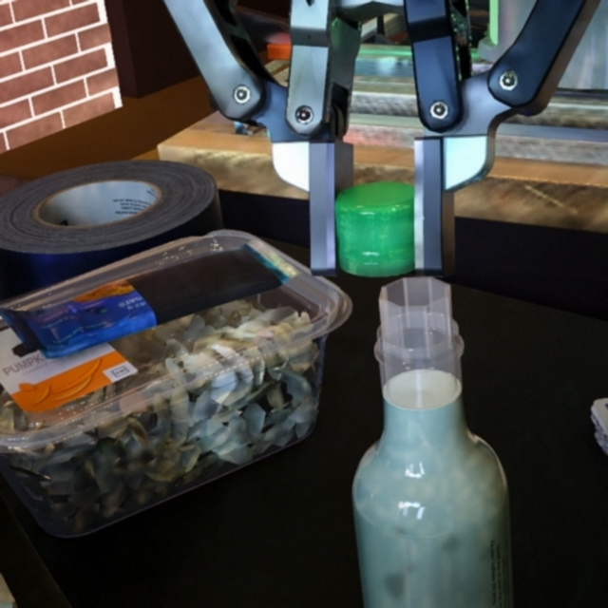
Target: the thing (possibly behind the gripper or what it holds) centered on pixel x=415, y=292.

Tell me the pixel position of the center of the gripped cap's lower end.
[382, 260]
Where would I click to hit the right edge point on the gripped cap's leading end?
[427, 257]
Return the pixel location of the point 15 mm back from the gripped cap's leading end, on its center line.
[379, 210]
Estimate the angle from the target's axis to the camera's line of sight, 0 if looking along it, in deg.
63°
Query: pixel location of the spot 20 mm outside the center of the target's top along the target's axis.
[410, 226]
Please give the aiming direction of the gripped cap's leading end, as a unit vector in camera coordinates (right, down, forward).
[0.09, 0.92, 0.39]
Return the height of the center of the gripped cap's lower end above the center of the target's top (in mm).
8 mm
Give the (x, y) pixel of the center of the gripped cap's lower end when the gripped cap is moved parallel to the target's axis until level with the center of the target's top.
[385, 285]
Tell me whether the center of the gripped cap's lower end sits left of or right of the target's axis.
Left
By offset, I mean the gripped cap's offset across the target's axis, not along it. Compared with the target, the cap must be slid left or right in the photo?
Right
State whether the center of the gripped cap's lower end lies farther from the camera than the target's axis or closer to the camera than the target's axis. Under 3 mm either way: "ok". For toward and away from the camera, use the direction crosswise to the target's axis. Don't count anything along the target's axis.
Farther
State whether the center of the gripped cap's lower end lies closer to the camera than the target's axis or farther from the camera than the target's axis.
Farther
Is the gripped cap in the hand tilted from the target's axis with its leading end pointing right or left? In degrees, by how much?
Left, 1°
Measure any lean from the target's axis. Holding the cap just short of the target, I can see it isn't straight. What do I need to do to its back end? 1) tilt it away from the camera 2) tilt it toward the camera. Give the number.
2
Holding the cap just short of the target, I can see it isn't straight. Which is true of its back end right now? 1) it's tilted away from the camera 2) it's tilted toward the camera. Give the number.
1
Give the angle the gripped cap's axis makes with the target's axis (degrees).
4°
